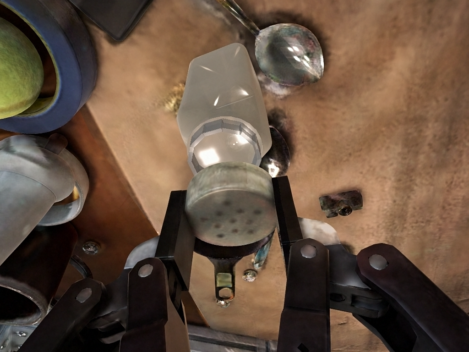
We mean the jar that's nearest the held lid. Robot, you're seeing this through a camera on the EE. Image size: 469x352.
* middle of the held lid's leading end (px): (232, 192)
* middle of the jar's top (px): (224, 160)
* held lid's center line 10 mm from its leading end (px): (232, 210)
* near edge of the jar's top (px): (224, 128)
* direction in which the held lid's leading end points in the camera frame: [-0.02, -0.71, 0.70]
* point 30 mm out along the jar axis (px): (222, 204)
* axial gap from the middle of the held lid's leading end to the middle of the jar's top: 14.8 mm
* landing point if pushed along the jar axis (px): (232, 172)
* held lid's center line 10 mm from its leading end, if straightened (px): (232, 208)
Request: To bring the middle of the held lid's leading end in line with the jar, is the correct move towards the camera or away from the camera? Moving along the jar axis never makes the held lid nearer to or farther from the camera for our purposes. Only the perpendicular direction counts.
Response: towards
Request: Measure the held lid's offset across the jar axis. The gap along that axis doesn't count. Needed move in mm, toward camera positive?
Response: 7.4 mm
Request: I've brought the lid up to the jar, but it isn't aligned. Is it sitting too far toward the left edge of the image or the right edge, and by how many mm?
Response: The right edge, 3.8 mm
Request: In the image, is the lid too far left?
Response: No
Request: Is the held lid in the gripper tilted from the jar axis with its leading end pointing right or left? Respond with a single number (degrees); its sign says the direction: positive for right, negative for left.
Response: -1
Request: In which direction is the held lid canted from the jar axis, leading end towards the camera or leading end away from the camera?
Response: towards
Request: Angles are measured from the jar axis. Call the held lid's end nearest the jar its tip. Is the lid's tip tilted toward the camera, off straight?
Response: Yes.
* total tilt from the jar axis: 7 deg
